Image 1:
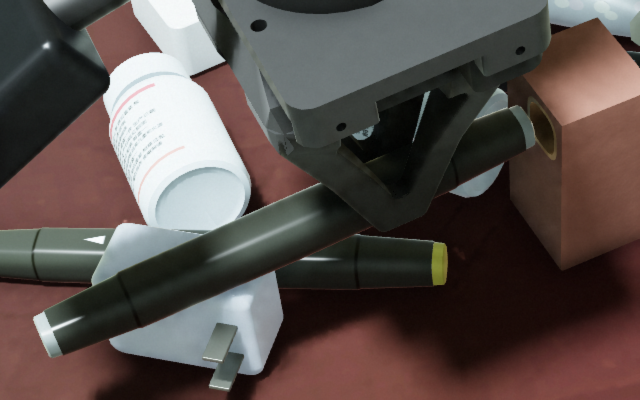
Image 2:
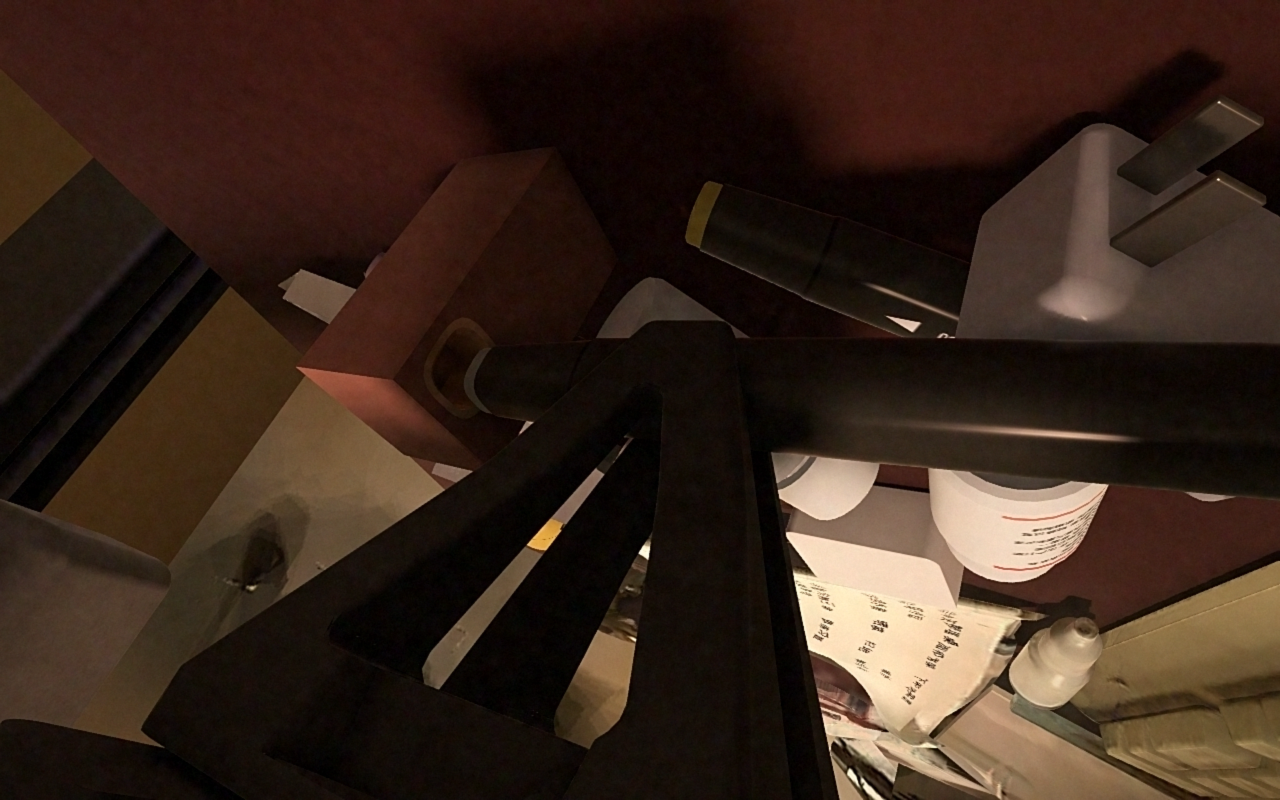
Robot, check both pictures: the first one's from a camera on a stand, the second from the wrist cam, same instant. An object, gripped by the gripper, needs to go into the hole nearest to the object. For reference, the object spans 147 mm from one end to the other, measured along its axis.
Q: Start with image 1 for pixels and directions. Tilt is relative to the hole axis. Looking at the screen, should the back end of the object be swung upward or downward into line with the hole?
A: upward

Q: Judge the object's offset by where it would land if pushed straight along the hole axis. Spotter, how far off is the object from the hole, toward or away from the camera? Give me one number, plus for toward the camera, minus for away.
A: -1.9 mm

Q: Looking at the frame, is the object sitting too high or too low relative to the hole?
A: Too high

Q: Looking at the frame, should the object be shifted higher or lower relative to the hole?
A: Lower

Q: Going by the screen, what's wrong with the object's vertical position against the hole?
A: It's high

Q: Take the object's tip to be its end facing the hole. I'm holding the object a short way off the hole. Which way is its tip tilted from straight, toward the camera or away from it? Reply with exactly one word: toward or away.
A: toward

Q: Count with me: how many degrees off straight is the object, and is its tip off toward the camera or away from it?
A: 4 degrees, toward the camera.

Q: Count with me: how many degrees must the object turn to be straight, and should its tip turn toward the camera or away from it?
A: 4 degrees, away from the camera.
